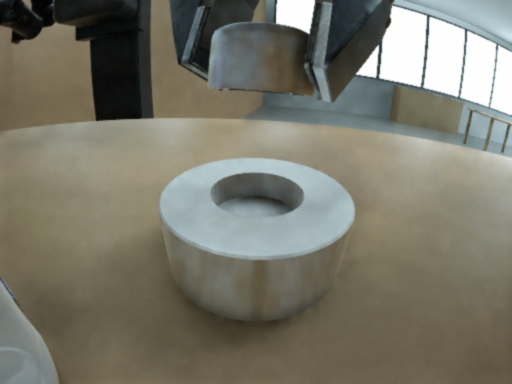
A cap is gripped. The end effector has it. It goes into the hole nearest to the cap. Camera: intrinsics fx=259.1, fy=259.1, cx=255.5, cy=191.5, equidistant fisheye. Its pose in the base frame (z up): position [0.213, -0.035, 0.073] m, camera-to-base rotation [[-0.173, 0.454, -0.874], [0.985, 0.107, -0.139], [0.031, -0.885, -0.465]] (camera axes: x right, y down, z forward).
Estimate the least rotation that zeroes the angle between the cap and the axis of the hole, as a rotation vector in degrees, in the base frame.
[2, 6, 0]
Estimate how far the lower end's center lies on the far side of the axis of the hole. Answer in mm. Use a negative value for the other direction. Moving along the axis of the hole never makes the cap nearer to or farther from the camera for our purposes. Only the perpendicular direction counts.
-0.8
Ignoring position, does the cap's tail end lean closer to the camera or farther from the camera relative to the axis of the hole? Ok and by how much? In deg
Farther, 6°
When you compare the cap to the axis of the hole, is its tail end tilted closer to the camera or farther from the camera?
Farther
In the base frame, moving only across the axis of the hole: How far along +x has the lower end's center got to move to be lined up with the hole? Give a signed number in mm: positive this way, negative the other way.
-0.8
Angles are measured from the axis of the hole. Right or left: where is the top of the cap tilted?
right
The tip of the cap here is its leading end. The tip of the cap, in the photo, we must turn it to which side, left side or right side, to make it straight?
right
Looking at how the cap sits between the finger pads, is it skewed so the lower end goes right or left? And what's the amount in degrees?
Right, 1°
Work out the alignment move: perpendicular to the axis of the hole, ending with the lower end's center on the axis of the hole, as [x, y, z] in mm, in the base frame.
[-0.8, -0.1, 0.0]
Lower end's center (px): [260, 91]
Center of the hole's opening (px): [257, 191]
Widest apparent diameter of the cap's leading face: 107 px
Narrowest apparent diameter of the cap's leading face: 3 px
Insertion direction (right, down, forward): [-0.03, 0.88, 0.47]
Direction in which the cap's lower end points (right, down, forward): [-0.08, 0.93, 0.37]
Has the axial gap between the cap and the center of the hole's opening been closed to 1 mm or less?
No
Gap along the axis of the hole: 34.9 mm
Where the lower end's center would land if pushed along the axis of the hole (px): [257, 192]
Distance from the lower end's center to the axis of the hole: 0.8 mm
